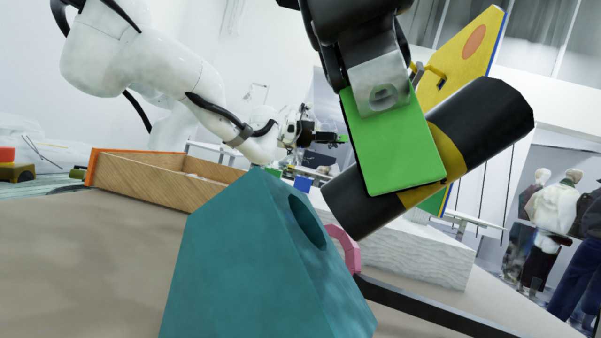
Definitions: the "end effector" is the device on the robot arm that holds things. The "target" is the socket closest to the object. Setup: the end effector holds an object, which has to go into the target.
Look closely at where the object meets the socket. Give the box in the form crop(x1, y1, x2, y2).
crop(230, 18, 550, 338)
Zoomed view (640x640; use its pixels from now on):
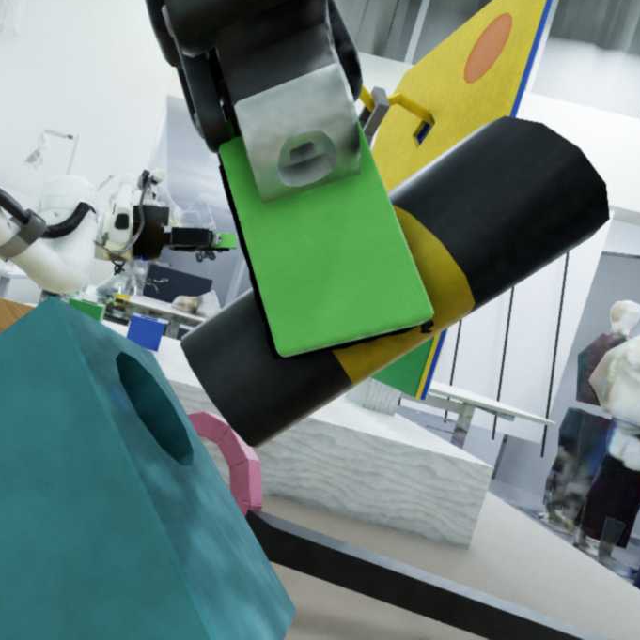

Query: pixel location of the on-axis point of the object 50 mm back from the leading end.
(436, 244)

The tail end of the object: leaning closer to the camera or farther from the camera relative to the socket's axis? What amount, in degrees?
0°

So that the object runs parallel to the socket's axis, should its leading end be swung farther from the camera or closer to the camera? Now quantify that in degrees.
0°

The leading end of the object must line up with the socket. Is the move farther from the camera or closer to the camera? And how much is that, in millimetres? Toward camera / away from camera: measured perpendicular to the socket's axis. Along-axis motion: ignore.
closer, 1.8 mm

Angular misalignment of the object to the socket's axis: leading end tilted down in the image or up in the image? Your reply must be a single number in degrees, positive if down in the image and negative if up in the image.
+1

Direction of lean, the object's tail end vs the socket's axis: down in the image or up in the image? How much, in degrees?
up, 1°

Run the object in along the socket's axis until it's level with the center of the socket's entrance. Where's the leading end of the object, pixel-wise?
(168, 422)

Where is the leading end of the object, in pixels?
(217, 391)

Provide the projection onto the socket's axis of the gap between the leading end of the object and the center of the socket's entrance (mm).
12.3 mm

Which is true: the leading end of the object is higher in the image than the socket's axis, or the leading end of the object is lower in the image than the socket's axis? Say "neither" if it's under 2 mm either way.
lower

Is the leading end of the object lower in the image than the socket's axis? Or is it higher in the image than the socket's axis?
lower
